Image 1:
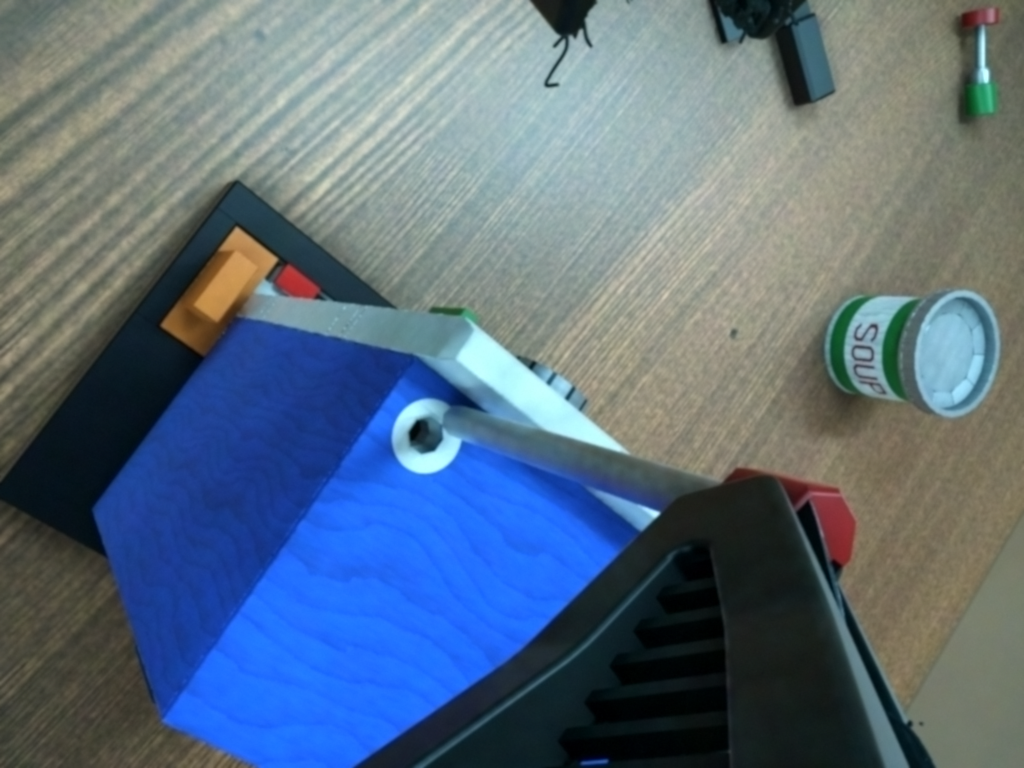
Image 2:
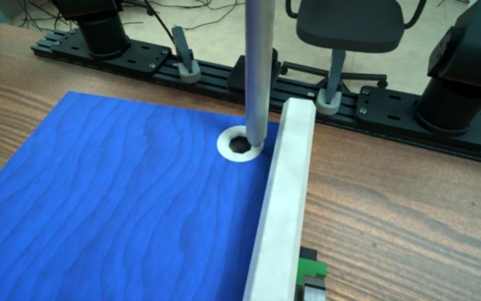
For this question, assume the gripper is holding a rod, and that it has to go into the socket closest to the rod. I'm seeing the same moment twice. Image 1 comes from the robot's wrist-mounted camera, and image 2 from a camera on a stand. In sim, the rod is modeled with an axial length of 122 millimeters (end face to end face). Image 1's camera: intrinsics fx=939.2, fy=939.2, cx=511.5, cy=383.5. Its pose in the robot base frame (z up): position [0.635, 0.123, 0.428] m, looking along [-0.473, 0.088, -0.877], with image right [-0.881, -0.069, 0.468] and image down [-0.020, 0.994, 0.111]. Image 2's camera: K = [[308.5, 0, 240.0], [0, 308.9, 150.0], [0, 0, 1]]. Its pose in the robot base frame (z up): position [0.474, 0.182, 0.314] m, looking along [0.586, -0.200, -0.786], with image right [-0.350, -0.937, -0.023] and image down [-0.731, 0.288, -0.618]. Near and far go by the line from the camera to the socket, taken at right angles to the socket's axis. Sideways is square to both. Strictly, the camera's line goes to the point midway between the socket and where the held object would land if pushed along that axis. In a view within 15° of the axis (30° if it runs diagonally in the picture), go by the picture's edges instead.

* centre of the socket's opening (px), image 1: (427, 436)
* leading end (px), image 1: (448, 418)
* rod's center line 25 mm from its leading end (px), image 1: (492, 432)
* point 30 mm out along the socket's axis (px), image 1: (482, 458)
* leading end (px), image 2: (255, 144)
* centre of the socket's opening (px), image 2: (240, 142)
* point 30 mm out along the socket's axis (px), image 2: (238, 81)
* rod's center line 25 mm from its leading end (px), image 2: (257, 91)
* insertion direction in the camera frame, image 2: [0.02, 0.62, 0.79]
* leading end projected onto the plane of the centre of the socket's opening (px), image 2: (255, 147)
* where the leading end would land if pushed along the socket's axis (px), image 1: (445, 417)

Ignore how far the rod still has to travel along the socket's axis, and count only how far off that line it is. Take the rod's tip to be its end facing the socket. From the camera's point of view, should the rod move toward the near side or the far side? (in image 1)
Toward the near side.

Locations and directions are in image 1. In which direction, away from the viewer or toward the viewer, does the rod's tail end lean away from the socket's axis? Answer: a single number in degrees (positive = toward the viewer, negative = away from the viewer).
2

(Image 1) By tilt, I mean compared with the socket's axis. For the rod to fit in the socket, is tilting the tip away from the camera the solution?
No

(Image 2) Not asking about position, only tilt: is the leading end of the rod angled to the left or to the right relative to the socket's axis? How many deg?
0°
